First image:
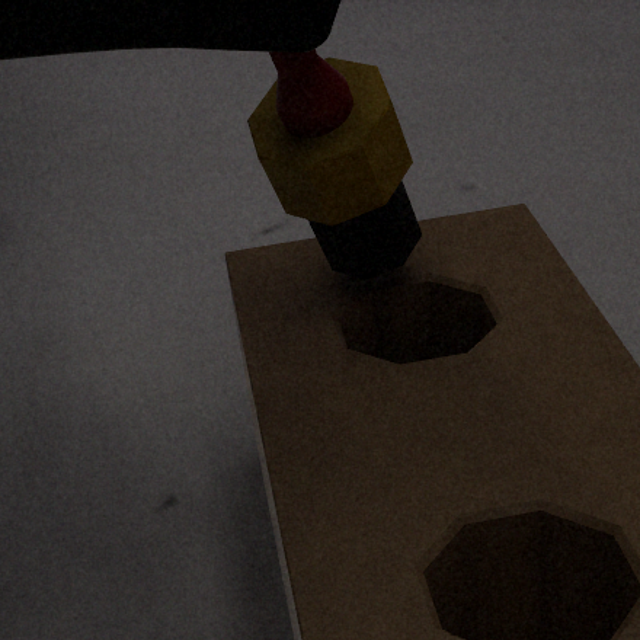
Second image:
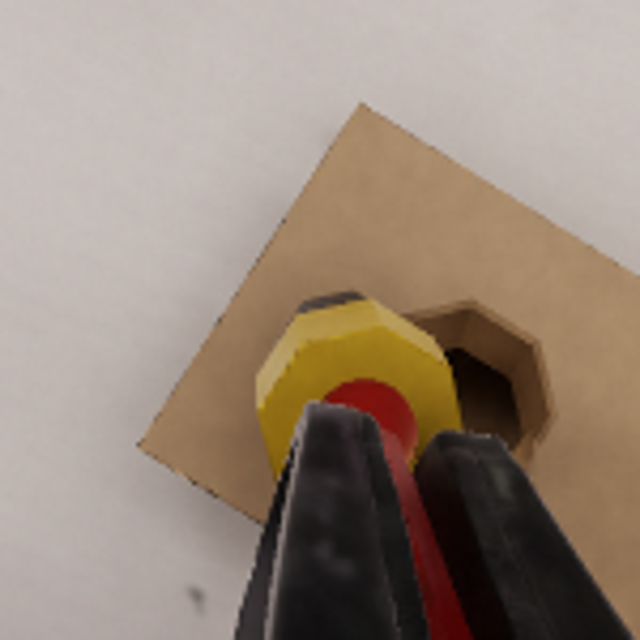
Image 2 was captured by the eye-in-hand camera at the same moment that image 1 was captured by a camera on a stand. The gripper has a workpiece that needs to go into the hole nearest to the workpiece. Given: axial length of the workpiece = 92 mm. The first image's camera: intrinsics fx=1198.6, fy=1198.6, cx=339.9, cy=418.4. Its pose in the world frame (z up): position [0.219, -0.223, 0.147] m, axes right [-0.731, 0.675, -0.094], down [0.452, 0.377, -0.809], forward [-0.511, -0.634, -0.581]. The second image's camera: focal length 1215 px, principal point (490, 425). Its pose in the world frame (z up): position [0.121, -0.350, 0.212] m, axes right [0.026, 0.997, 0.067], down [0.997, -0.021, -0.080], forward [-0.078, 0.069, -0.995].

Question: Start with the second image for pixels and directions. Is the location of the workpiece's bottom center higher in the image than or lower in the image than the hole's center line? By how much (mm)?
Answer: 5.2 mm higher

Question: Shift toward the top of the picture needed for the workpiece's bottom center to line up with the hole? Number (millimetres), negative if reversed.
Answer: -5.2

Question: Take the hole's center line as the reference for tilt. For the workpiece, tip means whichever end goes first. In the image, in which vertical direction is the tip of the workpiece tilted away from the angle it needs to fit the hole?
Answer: Up

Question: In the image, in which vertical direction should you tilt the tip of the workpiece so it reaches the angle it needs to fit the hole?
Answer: Down

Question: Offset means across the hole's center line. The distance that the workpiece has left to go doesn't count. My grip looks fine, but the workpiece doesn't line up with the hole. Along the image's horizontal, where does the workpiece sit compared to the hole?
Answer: To the left of it.

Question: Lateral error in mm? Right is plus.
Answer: -15.2 mm
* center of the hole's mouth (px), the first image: (415, 316)
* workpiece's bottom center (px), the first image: (372, 240)
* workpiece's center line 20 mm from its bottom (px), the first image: (337, 157)
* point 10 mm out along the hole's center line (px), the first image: (412, 260)
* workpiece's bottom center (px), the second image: (341, 353)
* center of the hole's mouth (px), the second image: (456, 400)
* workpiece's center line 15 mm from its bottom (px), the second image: (351, 387)
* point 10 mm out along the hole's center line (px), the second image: (459, 392)
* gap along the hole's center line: 6.5 mm
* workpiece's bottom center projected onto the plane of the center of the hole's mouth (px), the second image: (344, 360)
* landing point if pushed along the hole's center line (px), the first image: (375, 274)
